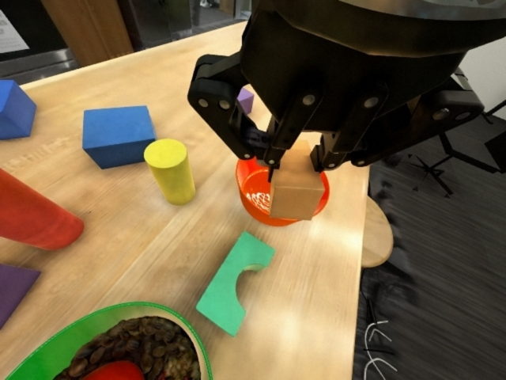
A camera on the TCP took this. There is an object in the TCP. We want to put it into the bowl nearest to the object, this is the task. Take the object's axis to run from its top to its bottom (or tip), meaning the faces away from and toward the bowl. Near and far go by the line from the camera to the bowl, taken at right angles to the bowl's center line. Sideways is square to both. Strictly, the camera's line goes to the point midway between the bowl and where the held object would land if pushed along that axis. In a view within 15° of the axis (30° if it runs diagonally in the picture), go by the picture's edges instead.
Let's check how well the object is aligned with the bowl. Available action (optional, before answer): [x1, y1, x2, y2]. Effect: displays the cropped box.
[120, 120, 380, 380]
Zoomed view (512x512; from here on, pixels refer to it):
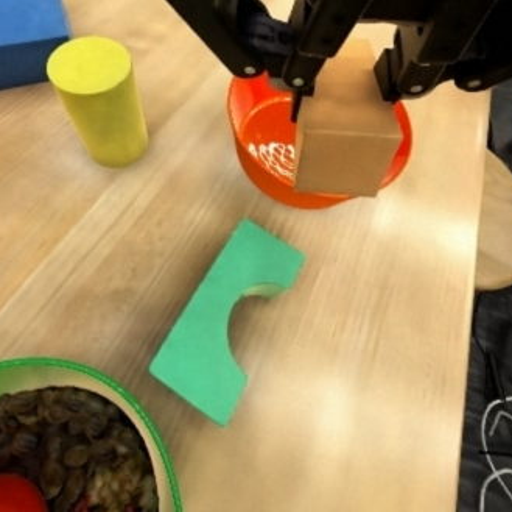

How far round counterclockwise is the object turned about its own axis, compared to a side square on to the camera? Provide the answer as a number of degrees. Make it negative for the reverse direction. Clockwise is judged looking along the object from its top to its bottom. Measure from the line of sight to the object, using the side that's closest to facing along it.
14

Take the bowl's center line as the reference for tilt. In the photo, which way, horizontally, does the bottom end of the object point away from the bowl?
Right

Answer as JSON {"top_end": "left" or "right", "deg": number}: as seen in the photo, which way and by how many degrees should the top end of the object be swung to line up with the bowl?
{"top_end": "right", "deg": 13}

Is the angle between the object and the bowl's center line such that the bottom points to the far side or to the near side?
near side

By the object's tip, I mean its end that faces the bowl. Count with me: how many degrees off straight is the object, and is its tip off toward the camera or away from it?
7 degrees, toward the camera.

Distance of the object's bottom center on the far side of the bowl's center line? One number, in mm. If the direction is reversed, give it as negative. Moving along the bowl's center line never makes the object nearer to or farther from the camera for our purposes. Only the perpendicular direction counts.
-29.9

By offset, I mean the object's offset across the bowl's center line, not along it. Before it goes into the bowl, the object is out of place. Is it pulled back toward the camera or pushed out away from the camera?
Pulled back

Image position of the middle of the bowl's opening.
(322, 108)

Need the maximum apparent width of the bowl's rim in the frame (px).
188 px

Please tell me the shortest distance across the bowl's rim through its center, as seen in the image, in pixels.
138 px

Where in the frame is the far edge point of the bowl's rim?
(353, 58)

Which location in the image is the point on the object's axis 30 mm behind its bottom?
(338, 92)

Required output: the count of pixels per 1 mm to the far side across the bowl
1.2

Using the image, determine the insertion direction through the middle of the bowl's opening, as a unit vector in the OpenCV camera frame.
[-0.18, 0.54, 0.82]

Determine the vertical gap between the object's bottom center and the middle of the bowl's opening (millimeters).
13.5 mm

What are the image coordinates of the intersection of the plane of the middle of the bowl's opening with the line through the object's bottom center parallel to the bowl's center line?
(319, 150)

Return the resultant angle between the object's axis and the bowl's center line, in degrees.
15 degrees
